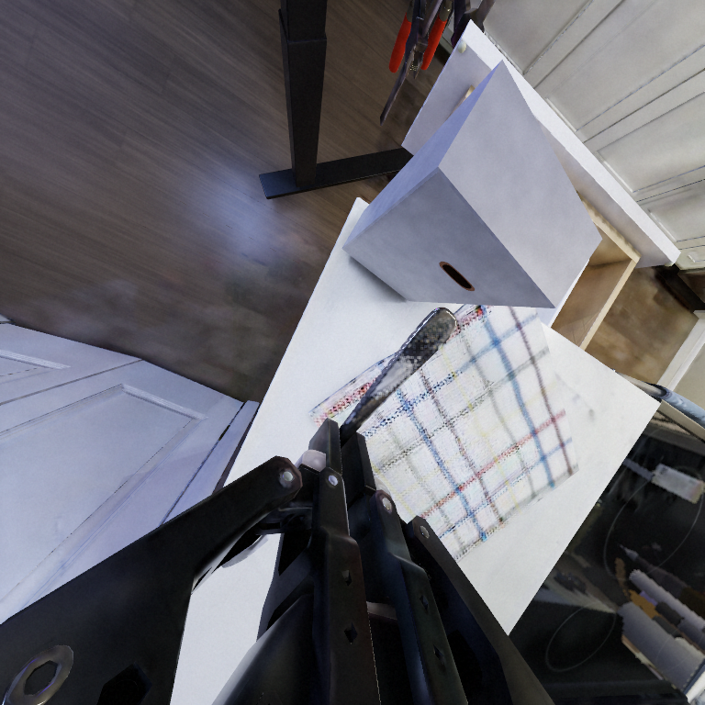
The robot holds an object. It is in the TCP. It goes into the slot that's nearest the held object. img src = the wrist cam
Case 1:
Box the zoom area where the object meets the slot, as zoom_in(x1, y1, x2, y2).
zoom_in(340, 180, 610, 450)
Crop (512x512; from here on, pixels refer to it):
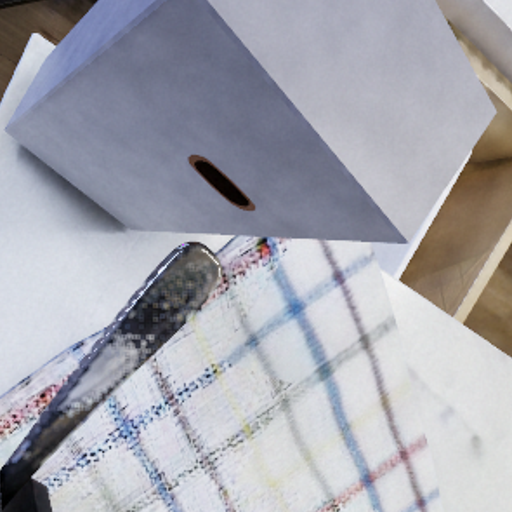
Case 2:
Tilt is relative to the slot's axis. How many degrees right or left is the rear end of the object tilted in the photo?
10° left.
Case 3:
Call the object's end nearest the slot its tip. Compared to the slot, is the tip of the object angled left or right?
Right.
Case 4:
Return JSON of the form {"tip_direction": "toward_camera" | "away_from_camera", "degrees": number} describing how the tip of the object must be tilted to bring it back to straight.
{"tip_direction": "away_from_camera", "degrees": 4}
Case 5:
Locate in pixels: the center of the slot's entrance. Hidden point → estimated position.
(221, 184)
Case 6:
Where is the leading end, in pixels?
(212, 251)
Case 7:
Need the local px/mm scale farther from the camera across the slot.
1.7
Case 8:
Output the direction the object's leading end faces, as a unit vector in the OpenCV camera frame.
[0.63, -0.76, -0.18]
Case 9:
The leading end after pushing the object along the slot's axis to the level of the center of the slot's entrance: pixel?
(246, 196)
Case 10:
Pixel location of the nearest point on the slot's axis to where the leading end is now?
(187, 238)
